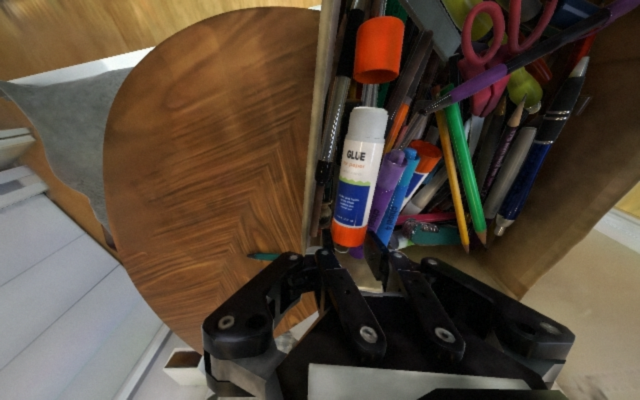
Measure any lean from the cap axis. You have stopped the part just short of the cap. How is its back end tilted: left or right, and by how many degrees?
Left, 5°

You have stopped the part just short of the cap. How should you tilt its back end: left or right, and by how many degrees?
Right, 5°

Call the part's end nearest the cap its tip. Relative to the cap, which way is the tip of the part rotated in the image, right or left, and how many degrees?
Right, 5 degrees

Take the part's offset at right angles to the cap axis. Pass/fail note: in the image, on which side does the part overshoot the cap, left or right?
Left

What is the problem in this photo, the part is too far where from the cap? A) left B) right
A

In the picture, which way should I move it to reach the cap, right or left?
right

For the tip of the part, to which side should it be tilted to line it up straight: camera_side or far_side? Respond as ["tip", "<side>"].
["tip", "far_side"]

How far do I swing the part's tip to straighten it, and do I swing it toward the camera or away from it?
4°, away from the camera
